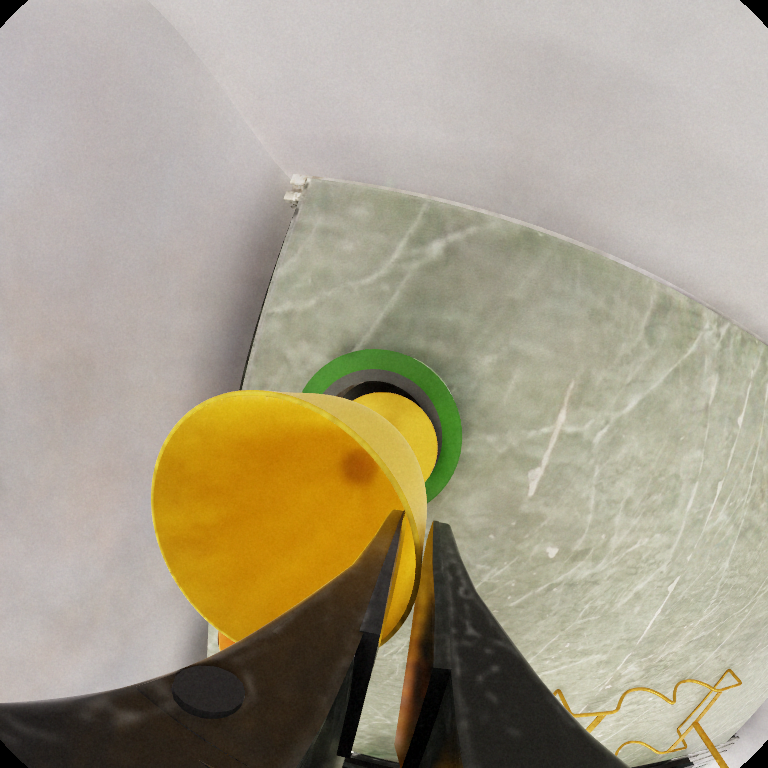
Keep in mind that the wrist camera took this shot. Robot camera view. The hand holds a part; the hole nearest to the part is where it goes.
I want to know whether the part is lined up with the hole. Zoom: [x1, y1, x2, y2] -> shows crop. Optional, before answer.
[190, 370, 540, 720]
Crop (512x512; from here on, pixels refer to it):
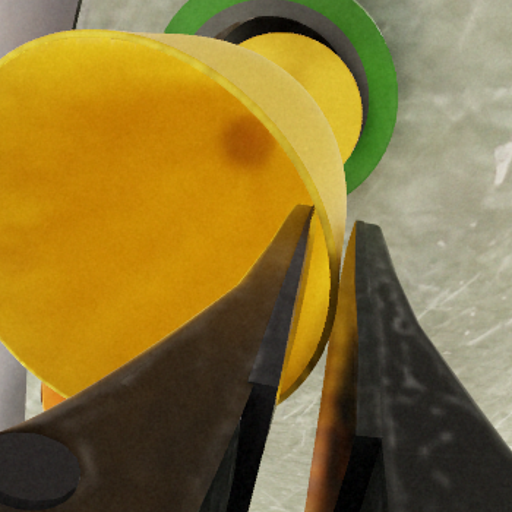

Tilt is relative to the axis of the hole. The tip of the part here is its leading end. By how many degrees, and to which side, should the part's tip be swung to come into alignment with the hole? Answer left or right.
2 degrees, left

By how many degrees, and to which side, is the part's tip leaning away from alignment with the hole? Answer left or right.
2 degrees, right

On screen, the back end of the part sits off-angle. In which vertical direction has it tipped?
Up

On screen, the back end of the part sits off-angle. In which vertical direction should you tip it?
Down

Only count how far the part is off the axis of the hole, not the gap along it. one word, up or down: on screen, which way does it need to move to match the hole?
up

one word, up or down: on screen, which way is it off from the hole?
down

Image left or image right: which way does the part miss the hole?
Image right

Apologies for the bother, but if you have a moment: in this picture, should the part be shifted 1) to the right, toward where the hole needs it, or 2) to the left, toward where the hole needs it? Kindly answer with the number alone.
2

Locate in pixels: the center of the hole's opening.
[268, 98]

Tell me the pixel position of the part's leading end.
[281, 112]

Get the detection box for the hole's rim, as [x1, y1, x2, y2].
[190, 16, 350, 176]

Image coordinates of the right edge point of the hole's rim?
[351, 100]

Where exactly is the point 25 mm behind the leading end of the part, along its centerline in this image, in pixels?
[270, 122]

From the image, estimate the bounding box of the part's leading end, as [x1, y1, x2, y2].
[205, 32, 361, 189]

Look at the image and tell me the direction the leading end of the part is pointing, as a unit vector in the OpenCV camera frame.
[0.19, 0.00, 0.98]

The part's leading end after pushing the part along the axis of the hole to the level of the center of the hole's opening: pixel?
[282, 111]

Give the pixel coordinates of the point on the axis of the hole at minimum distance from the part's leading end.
[267, 99]
